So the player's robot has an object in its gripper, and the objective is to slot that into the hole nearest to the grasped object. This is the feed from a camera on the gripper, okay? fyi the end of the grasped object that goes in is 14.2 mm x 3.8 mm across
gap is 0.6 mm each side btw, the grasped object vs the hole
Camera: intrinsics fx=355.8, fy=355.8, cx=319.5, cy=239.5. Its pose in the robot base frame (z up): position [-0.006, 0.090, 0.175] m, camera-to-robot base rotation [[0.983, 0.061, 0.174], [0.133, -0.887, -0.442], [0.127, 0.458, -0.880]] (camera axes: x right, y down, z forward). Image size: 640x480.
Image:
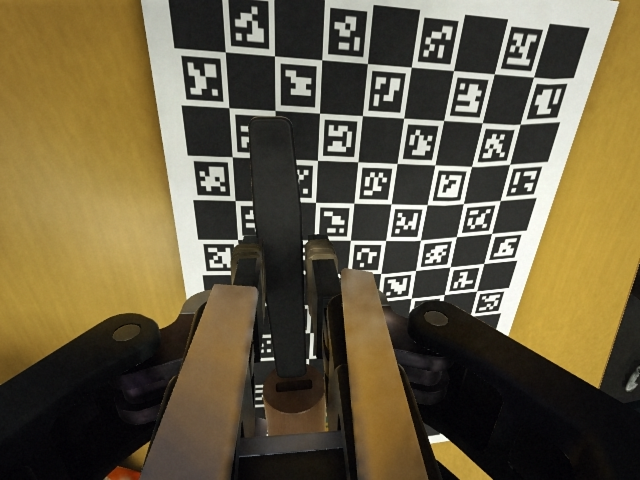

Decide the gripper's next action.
Move the object 2.7 mm towards the camera. Then slide it straight in.
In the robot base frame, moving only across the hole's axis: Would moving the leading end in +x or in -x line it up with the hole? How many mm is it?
+x, 0.4 mm
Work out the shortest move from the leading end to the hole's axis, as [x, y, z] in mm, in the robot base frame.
[0.4, 0.1, 2.7]
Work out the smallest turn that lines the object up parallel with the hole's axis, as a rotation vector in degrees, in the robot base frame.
[1, 0, -1]
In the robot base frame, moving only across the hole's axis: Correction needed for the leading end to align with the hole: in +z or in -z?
+z
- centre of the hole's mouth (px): (294, 385)
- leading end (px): (292, 375)
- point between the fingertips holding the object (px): (284, 261)
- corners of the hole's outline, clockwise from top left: (275, 382), (311, 379), (312, 388), (275, 392)
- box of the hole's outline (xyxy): [275, 379, 312, 392]
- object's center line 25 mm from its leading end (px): (288, 329)
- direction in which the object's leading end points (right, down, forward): [0.02, 0.89, 0.46]
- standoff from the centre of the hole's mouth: 3.1 mm
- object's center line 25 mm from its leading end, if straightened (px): (289, 329)
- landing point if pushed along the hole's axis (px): (292, 380)
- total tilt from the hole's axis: 1°
